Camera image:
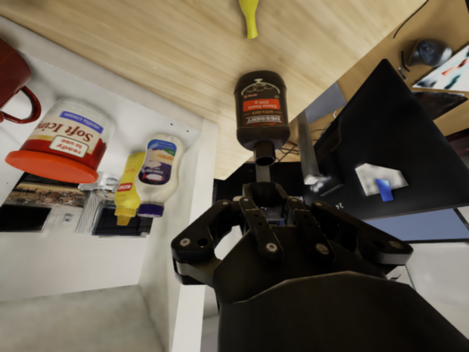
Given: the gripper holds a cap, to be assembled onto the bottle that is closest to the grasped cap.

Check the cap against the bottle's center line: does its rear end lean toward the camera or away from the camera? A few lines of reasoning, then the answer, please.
If it were straight, the cap would be seen about 69° from end-on
It's seen about 83° from end-on
Its rear end leans 83 - 69 = 14° away from the camera, so its leading end points toward the camera
=> away
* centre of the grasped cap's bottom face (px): (262, 183)
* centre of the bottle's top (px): (264, 161)
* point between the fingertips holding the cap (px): (260, 191)
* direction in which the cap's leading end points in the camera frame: [0.01, -0.98, 0.18]
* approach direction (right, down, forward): [0.02, -0.91, 0.41]
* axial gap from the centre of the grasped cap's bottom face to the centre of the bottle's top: 28.1 mm
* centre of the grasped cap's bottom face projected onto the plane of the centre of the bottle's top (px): (261, 162)
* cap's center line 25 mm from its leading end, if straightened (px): (263, 205)
